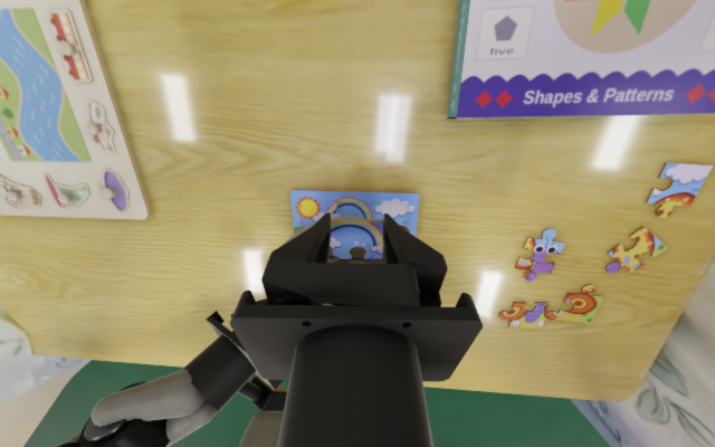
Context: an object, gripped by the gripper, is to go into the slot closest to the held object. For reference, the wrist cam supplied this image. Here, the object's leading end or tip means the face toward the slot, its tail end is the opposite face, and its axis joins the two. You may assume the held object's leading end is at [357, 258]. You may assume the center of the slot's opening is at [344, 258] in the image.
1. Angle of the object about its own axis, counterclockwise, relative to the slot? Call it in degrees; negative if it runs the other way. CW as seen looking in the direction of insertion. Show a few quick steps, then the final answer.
Across its leading end, its midline runs from [333, 258] to [382, 257]
Matched to the slot, that would run from [334, 256] to [382, 259]
So it's rolled about 6° counterclockwise
Answer: 6
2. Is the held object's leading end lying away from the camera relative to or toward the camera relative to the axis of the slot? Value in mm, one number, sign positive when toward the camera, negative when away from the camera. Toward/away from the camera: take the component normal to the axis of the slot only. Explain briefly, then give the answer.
Leading end at [357, 258], slot at [344, 258]
Gap along the axis ≈ 2.2 mm
Pushed straight in, it lands at [357, 259]
Its miss has a component of 2.1 px toward the camera
Scale that way ≈ 0.83 px/mm
Offset = 2.1 / 0.83 = 2.5 mm
Answer: 2.5
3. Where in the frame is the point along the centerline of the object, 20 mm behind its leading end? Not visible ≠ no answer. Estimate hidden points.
[357, 241]
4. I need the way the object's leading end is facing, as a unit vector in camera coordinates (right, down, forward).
[0.02, 0.77, 0.64]
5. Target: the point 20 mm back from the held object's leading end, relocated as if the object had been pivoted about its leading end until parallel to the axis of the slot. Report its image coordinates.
[357, 241]
